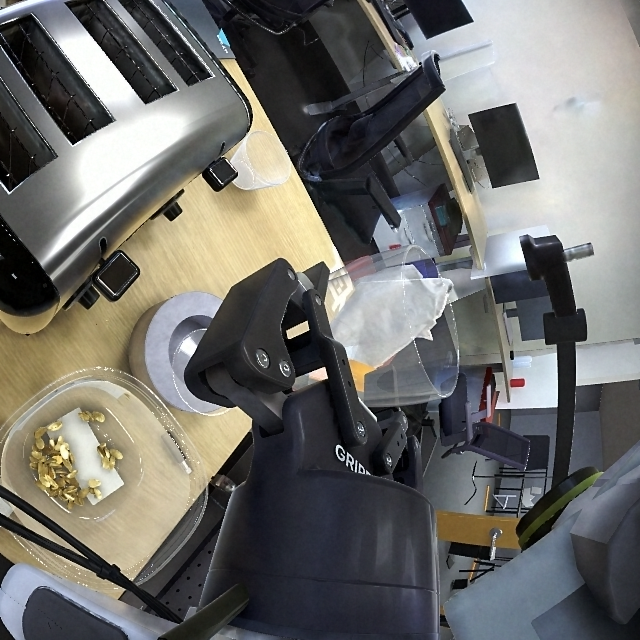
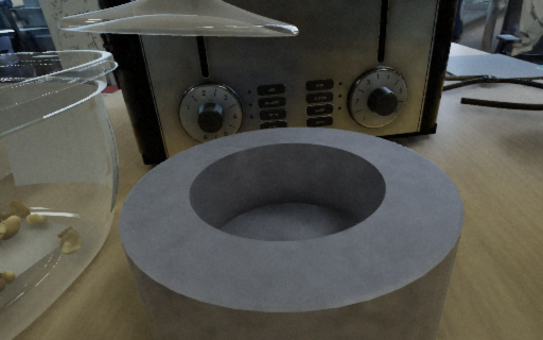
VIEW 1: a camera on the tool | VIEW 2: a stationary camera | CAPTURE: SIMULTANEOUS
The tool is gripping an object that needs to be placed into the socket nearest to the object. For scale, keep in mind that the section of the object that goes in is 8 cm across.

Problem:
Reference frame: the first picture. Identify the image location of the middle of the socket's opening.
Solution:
(202, 352)
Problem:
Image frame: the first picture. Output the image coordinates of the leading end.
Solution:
(210, 372)
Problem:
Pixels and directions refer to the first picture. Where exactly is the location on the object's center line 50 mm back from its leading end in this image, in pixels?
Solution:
(244, 365)
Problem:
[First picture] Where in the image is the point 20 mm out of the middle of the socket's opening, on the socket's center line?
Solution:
(211, 351)
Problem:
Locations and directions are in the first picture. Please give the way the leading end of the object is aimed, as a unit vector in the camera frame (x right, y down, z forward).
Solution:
[-0.77, 0.22, 0.60]
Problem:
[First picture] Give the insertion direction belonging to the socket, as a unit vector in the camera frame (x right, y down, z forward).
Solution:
[-0.77, 0.11, 0.63]
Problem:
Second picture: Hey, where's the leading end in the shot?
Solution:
(187, 32)
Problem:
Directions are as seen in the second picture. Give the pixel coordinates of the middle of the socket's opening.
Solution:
(285, 179)
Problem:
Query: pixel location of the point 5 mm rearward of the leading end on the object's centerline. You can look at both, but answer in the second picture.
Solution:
(186, 17)
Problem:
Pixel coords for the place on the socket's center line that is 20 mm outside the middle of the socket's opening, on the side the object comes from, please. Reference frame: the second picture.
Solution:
(283, 136)
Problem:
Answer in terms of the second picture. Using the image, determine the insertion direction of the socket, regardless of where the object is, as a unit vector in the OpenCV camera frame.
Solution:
[0.06, 0.89, 0.45]
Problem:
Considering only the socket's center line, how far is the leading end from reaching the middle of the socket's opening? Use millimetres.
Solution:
60 mm
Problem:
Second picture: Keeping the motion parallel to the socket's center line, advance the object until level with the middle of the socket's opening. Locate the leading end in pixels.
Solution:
(211, 179)
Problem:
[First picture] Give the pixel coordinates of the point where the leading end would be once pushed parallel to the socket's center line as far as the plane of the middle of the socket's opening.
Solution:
(181, 371)
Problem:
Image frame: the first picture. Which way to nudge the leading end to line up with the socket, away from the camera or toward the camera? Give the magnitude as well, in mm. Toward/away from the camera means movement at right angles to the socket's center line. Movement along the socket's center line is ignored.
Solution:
Away, 26 mm
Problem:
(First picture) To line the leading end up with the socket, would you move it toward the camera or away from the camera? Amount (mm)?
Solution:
Away, 26 mm
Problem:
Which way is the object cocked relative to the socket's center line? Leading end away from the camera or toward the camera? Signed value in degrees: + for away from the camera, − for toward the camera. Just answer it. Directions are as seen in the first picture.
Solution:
-1
